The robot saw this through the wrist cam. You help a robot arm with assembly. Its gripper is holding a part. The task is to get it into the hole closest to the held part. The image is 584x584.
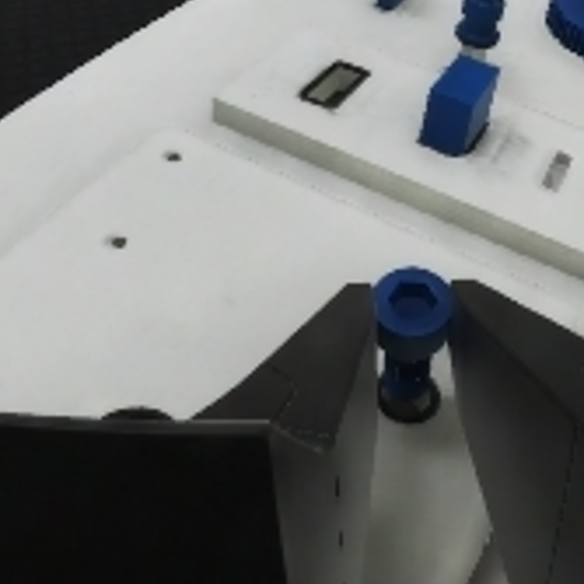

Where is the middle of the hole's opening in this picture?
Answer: (406, 394)
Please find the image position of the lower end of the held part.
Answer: (405, 382)
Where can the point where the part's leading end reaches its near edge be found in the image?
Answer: (400, 402)
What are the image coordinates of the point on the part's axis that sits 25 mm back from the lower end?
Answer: (411, 310)
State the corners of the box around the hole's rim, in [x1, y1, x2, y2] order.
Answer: [382, 374, 430, 414]
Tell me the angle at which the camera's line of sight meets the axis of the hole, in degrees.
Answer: 33 degrees
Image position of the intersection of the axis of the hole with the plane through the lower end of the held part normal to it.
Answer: (408, 390)
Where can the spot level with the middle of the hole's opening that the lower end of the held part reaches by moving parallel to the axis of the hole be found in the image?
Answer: (404, 386)
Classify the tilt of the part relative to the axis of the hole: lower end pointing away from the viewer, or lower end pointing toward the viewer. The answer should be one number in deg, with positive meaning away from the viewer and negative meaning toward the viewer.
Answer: 8
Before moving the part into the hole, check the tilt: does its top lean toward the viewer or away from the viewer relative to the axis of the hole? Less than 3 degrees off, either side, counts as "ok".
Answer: toward
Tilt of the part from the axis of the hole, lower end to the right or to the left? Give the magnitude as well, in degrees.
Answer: right, 5 degrees
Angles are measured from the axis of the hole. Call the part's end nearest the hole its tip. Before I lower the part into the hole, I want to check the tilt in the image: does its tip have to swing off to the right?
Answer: No
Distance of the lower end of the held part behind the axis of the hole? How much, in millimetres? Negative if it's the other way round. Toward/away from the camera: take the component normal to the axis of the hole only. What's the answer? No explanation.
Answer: 1.4
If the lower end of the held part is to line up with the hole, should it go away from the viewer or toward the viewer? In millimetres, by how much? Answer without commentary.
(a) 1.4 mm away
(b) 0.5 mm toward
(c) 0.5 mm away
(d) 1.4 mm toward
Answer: d
